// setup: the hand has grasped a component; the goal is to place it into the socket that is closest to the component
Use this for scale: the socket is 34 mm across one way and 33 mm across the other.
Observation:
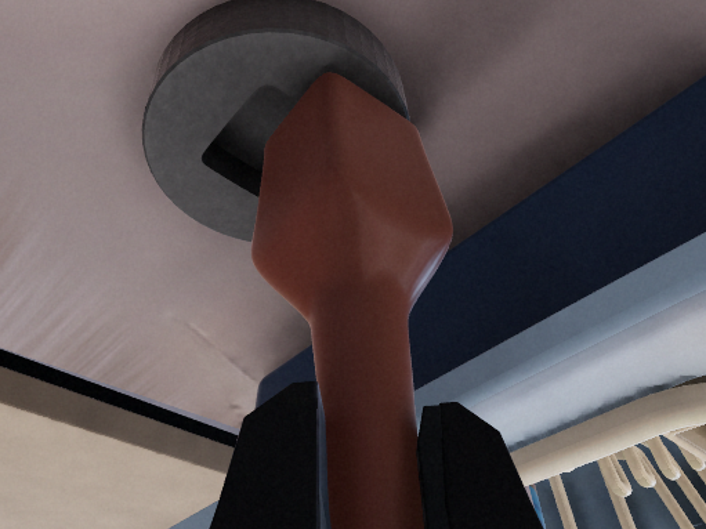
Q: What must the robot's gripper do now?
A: Roll the component 4° clockwise, as seen from its rear end. Shift the component 16.5 mm left and 6.7 mm away from the camera. Then guide it straight in.
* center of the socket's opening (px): (279, 154)
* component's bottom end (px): (340, 140)
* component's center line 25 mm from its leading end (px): (346, 202)
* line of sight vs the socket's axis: 38°
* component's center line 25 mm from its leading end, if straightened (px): (346, 204)
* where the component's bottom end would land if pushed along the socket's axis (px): (340, 133)
